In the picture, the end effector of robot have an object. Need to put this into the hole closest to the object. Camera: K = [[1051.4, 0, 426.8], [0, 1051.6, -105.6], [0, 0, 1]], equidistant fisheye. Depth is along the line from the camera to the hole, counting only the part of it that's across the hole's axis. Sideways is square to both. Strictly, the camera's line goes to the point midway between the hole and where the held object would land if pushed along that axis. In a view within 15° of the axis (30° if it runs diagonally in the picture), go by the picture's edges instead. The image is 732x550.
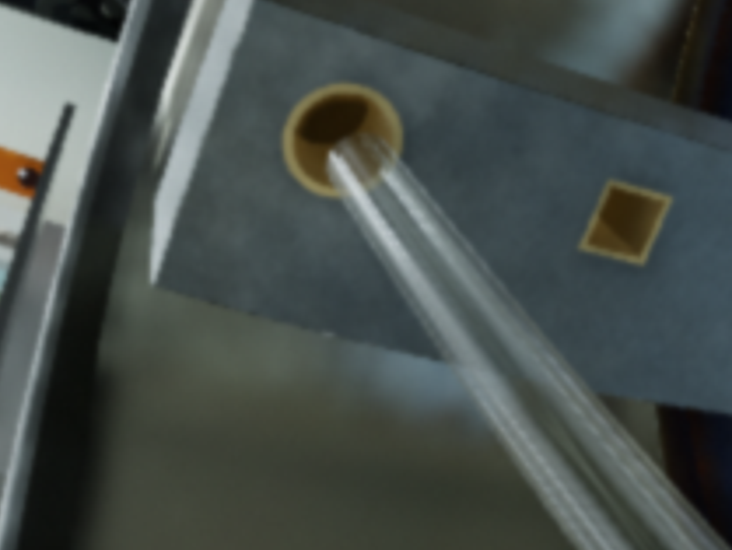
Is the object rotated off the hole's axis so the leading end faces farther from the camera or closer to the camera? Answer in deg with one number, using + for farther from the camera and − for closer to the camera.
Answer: -7
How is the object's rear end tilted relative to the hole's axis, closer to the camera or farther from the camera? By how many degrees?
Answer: Farther, 7°
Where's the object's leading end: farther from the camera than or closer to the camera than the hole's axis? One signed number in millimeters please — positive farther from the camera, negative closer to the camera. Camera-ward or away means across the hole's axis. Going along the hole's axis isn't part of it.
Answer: 3
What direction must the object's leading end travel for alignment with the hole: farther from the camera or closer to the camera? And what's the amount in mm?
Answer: Closer, 3 mm
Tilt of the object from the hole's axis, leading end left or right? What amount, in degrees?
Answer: Left, 5°
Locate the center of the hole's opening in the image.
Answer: [343, 141]
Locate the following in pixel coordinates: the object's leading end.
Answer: [359, 163]
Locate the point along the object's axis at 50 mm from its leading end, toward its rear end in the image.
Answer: [543, 414]
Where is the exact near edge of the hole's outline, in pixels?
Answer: [322, 97]
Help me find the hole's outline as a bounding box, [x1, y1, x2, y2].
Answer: [292, 93, 393, 188]
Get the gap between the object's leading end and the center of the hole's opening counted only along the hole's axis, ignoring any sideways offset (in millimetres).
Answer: 1 mm
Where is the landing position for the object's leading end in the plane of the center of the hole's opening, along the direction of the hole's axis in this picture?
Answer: [358, 161]
